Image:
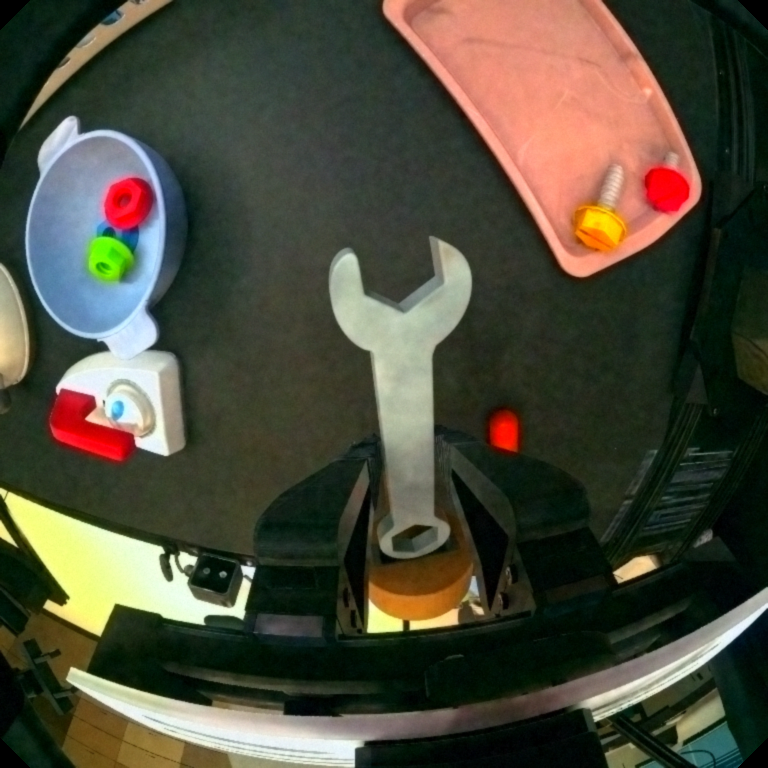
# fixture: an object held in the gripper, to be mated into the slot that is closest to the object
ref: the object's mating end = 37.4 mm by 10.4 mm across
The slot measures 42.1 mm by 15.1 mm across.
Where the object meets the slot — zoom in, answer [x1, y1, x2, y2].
[280, 320, 590, 630]
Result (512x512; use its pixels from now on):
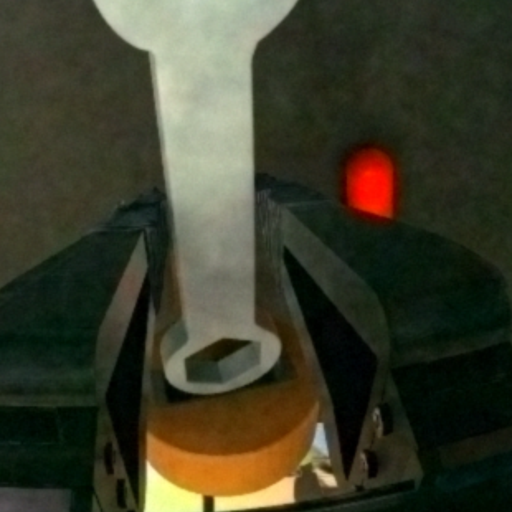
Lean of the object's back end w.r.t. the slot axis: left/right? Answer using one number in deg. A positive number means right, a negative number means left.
0
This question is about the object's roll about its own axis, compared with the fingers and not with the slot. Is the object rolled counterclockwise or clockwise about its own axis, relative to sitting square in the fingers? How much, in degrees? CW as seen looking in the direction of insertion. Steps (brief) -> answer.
Across its leading end, its midline runs from [202, 384] to [243, 374]
Square in the fingers, that would run from [201, 382] to [244, 377]
So it's rolled about 8° counterclockwise
Final answer: Counterclockwise, 8°
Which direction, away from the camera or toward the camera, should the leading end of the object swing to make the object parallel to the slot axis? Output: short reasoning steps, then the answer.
If it were straight, the object would be seen about 39° from end-on
It's seen about 30° from end-on
Its back end leans 39 - 30 = 9° toward the camera, so its leading end points away from the camera
Final answer: Toward
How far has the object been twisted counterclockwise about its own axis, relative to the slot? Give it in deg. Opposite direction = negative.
1
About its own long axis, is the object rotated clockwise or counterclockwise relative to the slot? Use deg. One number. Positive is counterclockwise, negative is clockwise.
1
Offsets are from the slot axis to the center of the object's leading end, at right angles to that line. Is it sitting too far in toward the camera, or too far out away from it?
Too far in toward the camera
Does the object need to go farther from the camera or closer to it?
Farther from the camera, by 4.4 mm.
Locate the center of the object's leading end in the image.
[223, 379]
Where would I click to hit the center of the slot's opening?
[223, 375]
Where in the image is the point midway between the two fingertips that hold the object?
[208, 194]
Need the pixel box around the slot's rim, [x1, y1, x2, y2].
[161, 348, 286, 403]
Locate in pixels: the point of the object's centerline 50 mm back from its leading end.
[216, 291]
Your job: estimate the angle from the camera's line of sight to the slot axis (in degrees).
39°
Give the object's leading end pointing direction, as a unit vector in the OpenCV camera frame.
[0.10, 0.84, 0.54]
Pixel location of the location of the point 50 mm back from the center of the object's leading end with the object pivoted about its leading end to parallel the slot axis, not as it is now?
[213, 273]
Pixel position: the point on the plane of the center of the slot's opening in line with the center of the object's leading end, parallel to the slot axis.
[223, 385]
